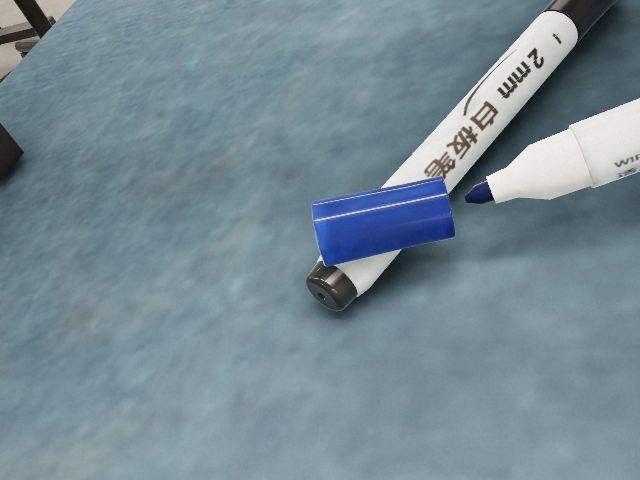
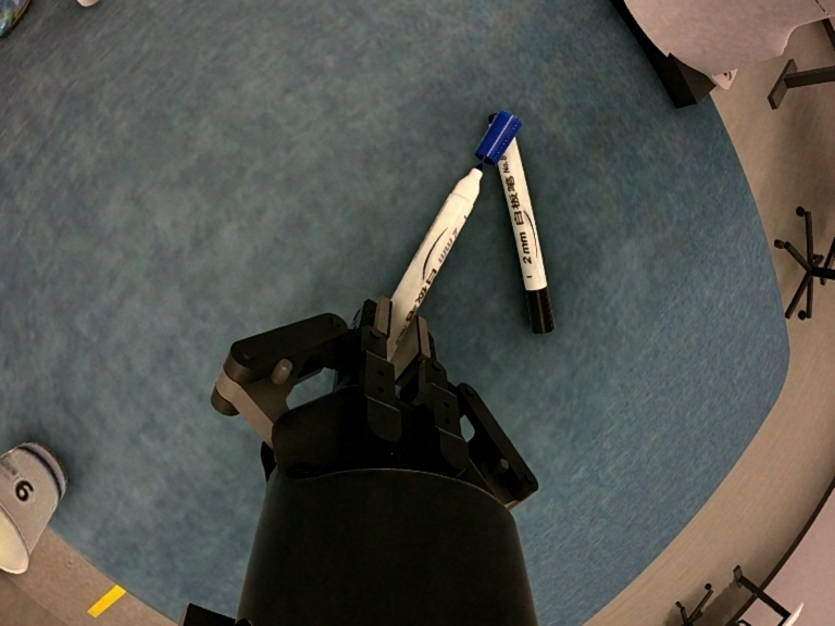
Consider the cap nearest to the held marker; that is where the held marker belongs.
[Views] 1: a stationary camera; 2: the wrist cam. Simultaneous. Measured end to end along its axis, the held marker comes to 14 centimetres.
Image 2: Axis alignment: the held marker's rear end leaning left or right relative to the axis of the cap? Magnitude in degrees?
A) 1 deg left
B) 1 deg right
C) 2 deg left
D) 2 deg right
D
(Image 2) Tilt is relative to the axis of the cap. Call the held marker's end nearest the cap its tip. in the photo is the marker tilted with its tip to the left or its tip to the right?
left
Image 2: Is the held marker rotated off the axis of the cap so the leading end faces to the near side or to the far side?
Far side
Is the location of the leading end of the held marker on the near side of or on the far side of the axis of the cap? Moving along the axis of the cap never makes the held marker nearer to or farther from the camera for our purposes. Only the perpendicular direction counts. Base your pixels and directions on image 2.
Near side
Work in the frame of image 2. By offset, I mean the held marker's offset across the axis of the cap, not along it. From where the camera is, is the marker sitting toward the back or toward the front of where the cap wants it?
front
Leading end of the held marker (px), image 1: (465, 199)
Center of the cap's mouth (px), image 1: (448, 206)
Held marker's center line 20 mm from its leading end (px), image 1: (553, 167)
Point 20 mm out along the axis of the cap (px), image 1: (536, 187)
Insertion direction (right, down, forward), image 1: [-0.97, 0.21, 0.12]
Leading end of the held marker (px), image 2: (481, 163)
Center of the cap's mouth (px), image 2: (485, 159)
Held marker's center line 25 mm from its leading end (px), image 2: (462, 198)
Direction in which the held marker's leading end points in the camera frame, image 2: [0.48, -0.88, 0.06]
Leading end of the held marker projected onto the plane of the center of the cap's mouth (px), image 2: (485, 158)
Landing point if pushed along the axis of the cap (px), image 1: (448, 203)
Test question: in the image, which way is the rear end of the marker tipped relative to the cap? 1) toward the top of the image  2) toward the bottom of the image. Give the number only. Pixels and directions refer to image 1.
1
